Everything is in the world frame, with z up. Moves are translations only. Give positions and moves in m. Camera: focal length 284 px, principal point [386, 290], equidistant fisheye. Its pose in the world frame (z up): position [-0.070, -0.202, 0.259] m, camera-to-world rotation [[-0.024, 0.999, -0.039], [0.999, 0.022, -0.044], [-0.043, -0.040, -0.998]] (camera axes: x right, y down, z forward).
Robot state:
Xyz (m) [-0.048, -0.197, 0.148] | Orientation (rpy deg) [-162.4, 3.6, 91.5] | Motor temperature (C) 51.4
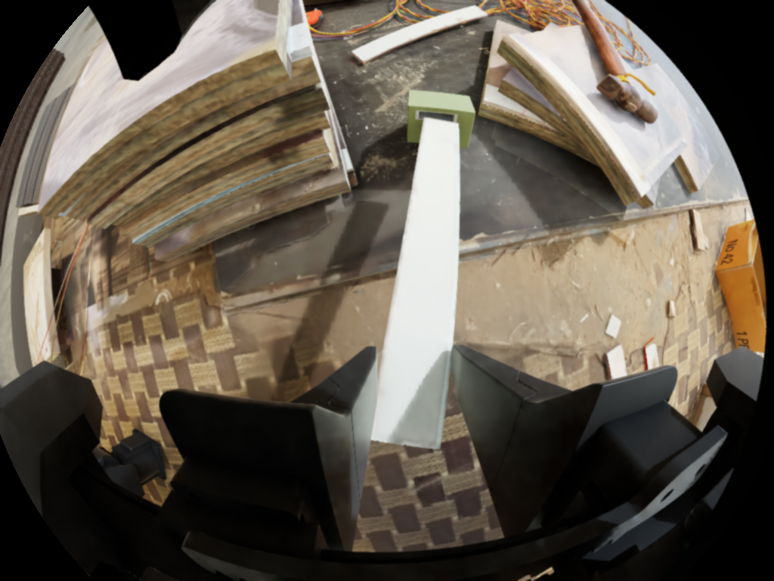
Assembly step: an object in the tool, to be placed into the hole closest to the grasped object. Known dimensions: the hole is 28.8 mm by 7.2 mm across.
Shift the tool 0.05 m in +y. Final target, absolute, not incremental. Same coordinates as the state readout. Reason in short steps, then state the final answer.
Now at [-0.048, -0.197, 0.148]
Move by [0.000, 0.050, 0.000]
x: -0.048 + 0.000 = -0.048
y: -0.197 + 0.050 = -0.147
z: 0.148 + 0.000 = 0.148
Final answer: [-0.048, -0.147, 0.148]
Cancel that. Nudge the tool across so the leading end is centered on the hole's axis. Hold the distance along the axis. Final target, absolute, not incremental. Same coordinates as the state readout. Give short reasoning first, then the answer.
Now at [-0.048, -0.197, 0.148]
Move by [0.000, -0.003, 0.000]
x: -0.048 + 0.000 = -0.048
y: -0.197 - 0.003 = -0.200
z: 0.148 + 0.000 = 0.148
Final answer: [-0.048, -0.200, 0.148]
